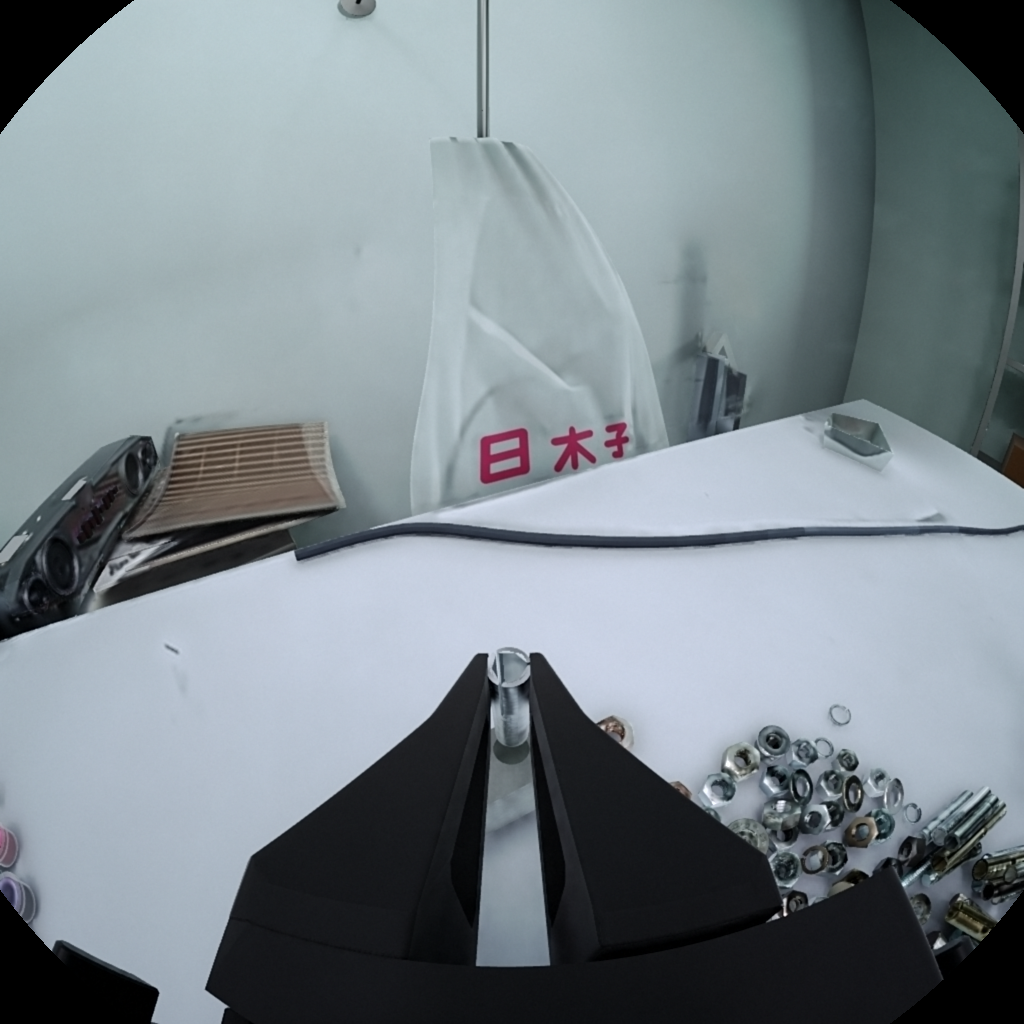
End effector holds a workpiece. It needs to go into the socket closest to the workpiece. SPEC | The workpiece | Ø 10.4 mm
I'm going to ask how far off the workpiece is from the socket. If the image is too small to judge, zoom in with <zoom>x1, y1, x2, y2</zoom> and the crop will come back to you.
<zoom>440, 660, 590, 810</zoom>
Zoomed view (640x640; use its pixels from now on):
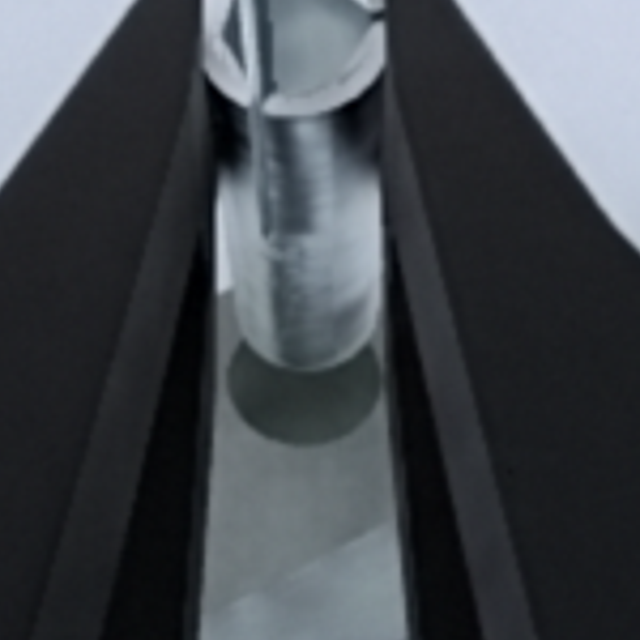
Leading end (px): x=307, y=305
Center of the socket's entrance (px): x=304, y=378
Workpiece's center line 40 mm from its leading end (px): x=295, y=82
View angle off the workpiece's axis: 19°
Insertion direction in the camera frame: [0.00, 0.83, 0.55]
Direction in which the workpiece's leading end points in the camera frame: [0.02, 0.74, 0.68]

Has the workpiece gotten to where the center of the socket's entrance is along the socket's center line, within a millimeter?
No
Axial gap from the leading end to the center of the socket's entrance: 7.5 mm
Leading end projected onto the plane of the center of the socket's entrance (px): x=307, y=349

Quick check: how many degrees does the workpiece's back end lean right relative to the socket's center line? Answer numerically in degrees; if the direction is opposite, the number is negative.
-1

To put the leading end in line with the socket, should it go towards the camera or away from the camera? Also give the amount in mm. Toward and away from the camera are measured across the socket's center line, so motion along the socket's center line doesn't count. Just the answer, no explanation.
Towards, 2.6 mm

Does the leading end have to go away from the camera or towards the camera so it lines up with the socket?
Towards

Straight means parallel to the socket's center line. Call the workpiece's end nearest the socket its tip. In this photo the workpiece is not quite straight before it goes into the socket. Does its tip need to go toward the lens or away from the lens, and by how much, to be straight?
Toward the lens, 9°

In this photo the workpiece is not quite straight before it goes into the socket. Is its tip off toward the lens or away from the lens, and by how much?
Away from the lens, 9°
